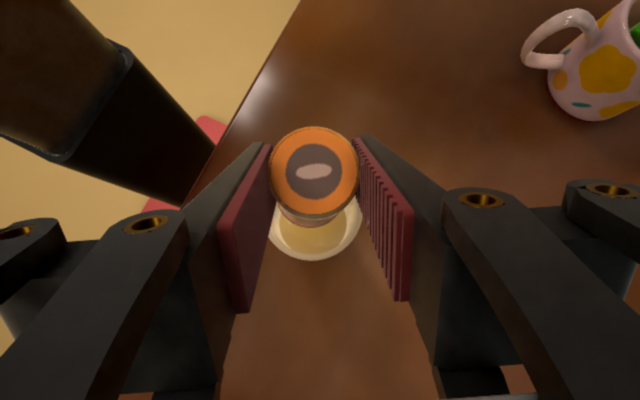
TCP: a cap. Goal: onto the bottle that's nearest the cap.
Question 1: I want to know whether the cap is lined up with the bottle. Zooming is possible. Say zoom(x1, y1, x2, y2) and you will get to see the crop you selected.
zoom(250, 130, 400, 280)
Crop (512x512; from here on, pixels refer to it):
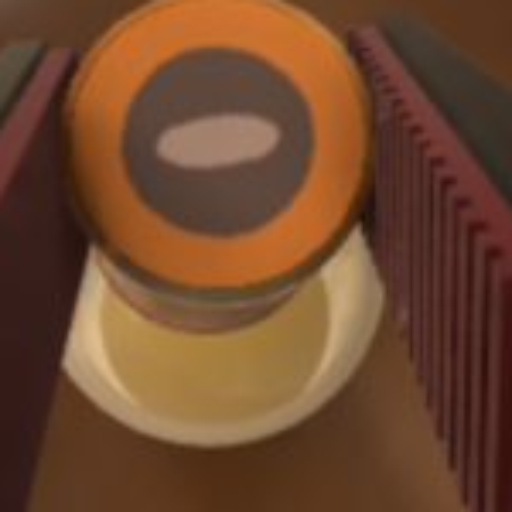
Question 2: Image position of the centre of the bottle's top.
(205, 209)
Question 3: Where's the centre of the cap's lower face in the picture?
(220, 162)
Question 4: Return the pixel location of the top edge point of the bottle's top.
(206, 97)
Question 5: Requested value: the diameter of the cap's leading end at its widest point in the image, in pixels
291
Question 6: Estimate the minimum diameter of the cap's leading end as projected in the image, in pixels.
286
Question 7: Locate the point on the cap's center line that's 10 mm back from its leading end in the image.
(218, 147)
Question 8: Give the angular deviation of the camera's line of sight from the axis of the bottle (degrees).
12
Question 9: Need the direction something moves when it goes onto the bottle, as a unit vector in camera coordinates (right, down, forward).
[-0.01, 0.18, 0.98]
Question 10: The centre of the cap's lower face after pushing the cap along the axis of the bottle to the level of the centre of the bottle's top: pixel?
(221, 221)
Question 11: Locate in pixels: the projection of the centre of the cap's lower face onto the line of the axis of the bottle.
(200, 147)
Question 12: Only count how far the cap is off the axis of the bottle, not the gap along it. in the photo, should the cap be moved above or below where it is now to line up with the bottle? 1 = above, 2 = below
1
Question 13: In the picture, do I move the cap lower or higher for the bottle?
Move it higher in the picture.
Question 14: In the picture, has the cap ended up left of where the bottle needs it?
No
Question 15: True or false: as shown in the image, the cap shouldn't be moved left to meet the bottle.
False
